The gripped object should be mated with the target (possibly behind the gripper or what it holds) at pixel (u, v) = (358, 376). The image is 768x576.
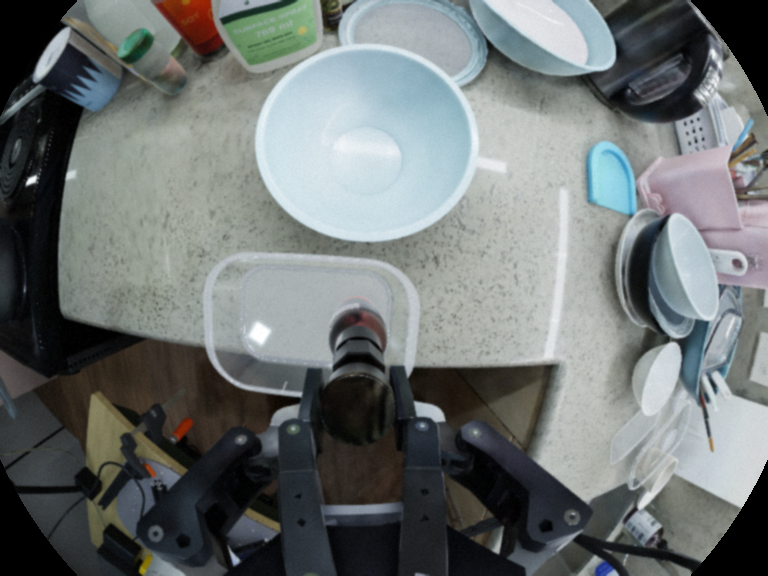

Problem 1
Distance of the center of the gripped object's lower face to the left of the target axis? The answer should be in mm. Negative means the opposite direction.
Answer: 0
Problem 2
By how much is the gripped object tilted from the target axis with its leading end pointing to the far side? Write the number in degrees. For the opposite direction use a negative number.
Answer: 11
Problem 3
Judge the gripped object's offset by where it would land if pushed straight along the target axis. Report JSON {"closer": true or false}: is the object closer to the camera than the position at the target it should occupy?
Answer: {"closer": false}
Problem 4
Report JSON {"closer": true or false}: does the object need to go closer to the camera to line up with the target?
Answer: {"closer": true}
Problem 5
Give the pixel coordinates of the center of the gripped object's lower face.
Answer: (358, 395)
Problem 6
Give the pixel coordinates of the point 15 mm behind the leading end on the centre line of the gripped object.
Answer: (357, 404)
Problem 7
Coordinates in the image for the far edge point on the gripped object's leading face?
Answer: (358, 426)
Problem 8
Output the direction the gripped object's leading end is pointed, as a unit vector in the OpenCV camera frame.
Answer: [-0.07, 0.09, 0.99]
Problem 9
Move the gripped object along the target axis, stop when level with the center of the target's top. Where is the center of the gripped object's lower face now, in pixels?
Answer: (358, 389)
